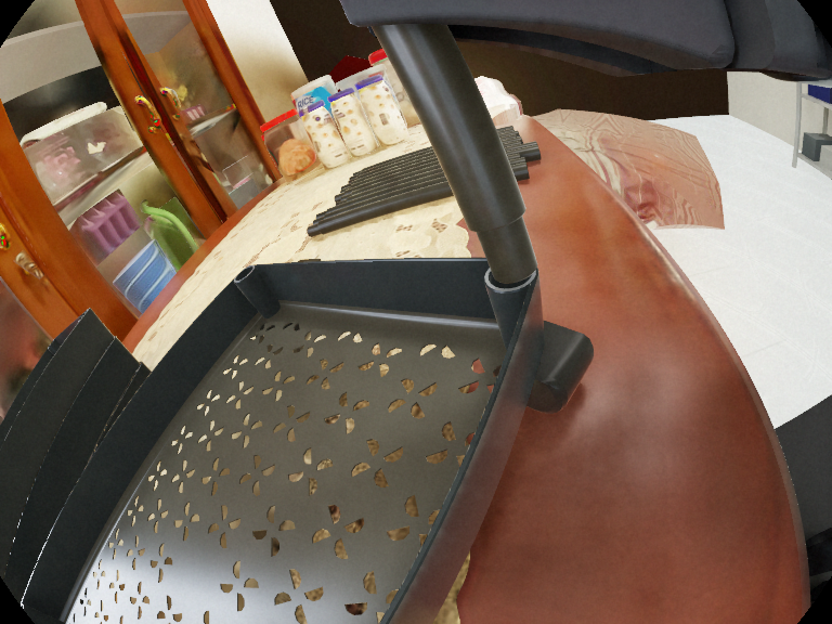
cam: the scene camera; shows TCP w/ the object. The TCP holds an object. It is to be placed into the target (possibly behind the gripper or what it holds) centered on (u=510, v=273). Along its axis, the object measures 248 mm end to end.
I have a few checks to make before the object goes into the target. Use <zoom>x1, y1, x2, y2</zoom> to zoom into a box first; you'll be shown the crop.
<zoom>390, 130, 630, 370</zoom>
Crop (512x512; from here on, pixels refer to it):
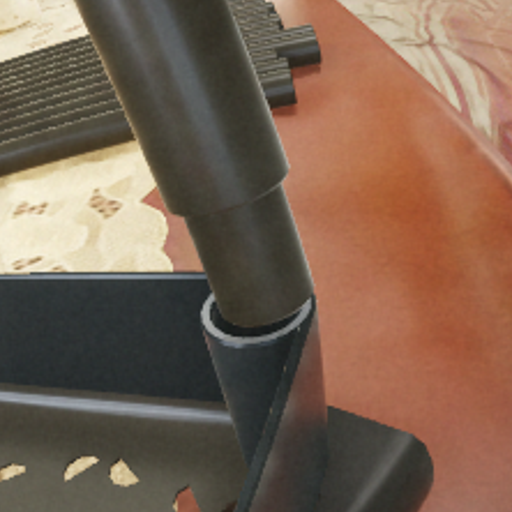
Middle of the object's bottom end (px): [268, 301]
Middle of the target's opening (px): [256, 306]
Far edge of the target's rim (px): [250, 279]
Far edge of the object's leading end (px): [263, 279]
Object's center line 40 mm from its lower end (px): [159, 19]
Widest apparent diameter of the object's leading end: 98 px
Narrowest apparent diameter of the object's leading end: 46 px
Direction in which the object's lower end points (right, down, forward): [0.42, 0.79, 0.45]
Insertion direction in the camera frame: [0.34, 0.71, 0.62]
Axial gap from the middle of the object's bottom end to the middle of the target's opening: 7.0 mm
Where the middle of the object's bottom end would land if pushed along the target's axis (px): [276, 339]
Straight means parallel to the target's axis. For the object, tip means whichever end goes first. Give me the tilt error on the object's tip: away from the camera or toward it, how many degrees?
Toward the camera, 10°
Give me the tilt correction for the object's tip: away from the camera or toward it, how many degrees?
Away from the camera, 10°
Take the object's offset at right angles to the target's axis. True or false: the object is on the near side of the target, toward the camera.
True
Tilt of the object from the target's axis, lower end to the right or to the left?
Right
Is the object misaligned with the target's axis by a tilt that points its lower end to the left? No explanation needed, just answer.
No
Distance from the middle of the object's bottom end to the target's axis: 8.9 mm
